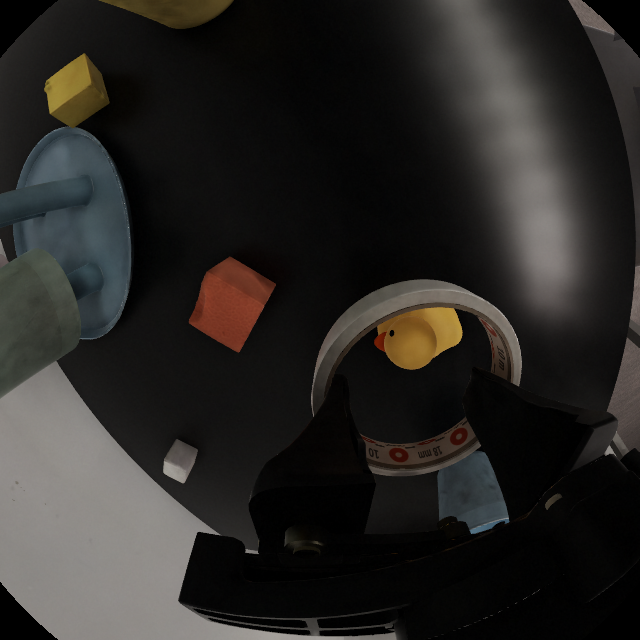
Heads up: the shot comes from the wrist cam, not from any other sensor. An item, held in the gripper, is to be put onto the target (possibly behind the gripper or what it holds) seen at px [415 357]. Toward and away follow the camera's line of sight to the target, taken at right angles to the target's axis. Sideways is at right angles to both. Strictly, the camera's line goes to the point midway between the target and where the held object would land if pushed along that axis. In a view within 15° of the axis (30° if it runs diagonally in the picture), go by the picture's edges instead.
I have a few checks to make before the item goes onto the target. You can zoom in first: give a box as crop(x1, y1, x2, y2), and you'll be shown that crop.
crop(290, 220, 570, 500)
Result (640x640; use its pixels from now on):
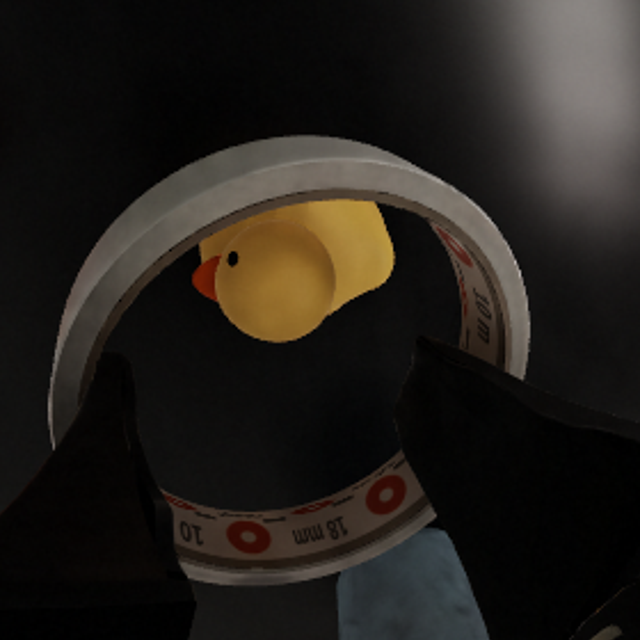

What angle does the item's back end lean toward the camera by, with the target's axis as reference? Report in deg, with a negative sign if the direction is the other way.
+5.9

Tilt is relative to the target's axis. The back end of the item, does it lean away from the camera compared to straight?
No

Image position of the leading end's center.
x=286, y=364

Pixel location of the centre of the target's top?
x=287, y=314

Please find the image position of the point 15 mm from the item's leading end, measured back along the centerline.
x=306, y=407

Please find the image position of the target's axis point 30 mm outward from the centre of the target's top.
x=318, y=406

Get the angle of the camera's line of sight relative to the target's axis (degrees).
35.7 deg

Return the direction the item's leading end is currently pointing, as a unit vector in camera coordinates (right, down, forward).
[0.06, -0.32, 0.95]

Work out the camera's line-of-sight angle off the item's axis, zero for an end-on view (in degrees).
34.0 deg

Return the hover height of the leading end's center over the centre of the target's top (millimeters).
16.9 mm

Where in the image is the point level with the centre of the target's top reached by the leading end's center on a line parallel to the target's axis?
x=272, y=317
